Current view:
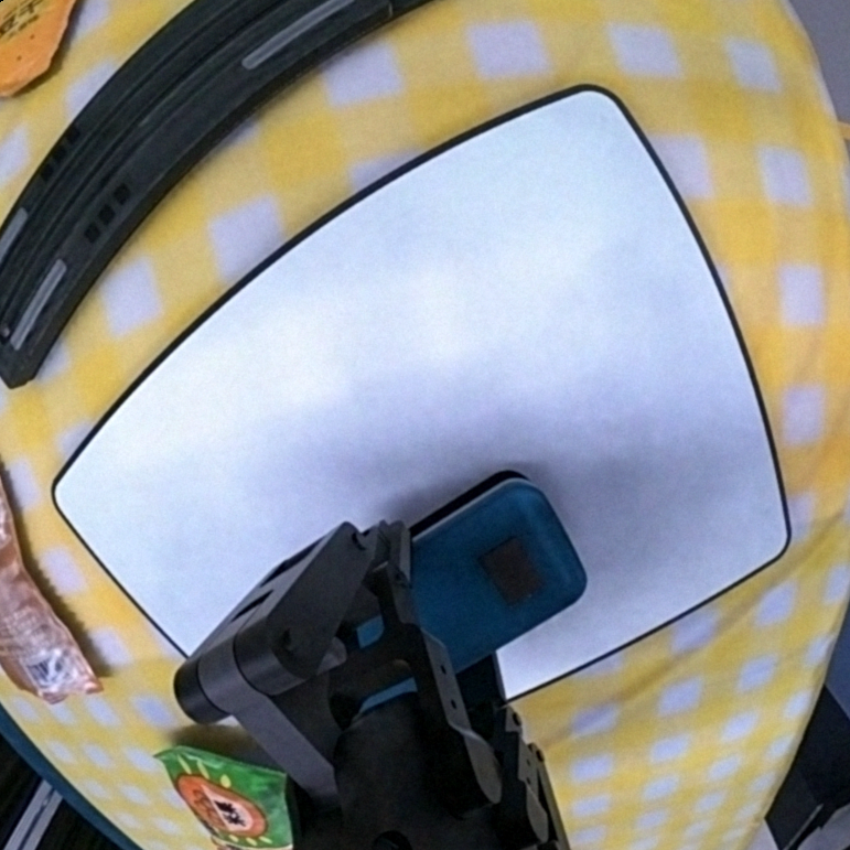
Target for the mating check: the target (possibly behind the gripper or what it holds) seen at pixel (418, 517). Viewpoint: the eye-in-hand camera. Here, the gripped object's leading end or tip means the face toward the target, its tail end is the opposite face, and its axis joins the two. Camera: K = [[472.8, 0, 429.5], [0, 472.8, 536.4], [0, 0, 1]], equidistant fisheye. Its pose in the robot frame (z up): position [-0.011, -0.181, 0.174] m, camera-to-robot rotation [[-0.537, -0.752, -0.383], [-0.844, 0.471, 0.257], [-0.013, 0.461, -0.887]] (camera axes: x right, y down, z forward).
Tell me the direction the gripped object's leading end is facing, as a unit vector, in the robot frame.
[0.02, 0.14, -0.99]
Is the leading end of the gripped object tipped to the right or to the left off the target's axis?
left
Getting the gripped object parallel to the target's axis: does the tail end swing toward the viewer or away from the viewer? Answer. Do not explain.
away
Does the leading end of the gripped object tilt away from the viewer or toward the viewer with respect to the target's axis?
away
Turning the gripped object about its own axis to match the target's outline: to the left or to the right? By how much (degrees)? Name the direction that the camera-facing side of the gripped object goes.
0°
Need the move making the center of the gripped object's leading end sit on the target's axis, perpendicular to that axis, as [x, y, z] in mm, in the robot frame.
[24.4, -11.4, 0.0]
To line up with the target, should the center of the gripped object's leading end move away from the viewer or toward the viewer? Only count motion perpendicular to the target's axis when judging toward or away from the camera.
toward
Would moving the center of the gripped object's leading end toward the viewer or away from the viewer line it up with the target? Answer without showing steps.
toward
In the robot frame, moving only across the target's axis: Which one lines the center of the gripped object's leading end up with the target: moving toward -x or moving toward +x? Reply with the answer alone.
+x
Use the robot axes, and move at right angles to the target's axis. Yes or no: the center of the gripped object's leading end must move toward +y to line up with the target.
no
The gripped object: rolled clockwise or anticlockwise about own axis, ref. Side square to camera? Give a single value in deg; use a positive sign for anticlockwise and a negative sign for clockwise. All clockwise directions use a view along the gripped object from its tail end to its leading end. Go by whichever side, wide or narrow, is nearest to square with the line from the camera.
22
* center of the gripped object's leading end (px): [426, 589]
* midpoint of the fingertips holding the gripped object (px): [428, 601]
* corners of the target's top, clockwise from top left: [42, 492], [604, 73], [795, 550], [317, 773]
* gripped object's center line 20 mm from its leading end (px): [432, 617]
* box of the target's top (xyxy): [42, 73, 795, 773]
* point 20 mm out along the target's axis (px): [416, 541]
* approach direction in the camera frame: [0.01, -0.46, 0.89]
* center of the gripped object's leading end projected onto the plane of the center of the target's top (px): [427, 574]
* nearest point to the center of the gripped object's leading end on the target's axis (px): [417, 530]
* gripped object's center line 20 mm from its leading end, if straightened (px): [425, 620]
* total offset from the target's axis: 27 mm
